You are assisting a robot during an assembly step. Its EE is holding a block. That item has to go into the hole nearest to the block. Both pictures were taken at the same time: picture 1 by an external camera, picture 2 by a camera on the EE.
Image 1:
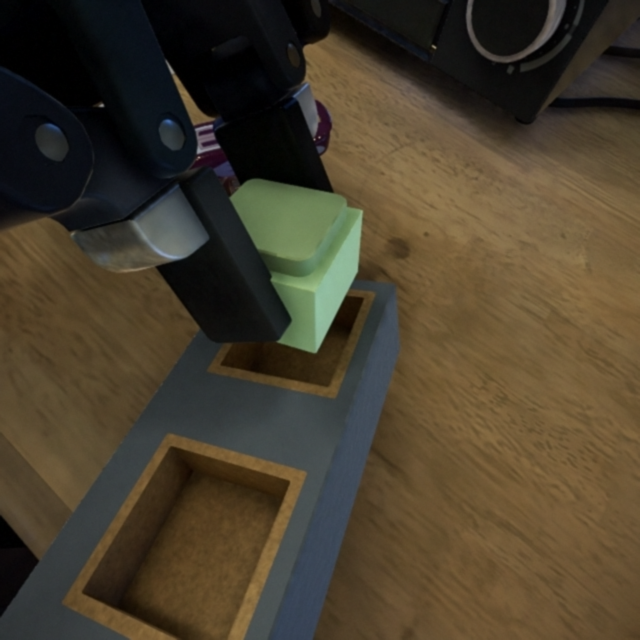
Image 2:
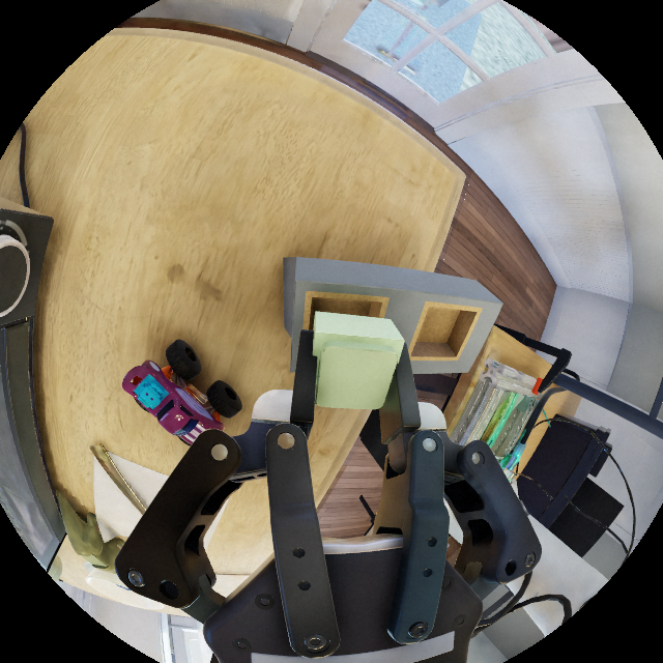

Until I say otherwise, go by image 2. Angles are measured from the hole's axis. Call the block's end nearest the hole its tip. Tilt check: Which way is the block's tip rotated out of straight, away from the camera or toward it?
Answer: The tip is rotated 10° away from the camera.

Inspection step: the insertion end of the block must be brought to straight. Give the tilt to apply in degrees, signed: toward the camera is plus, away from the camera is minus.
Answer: 10°
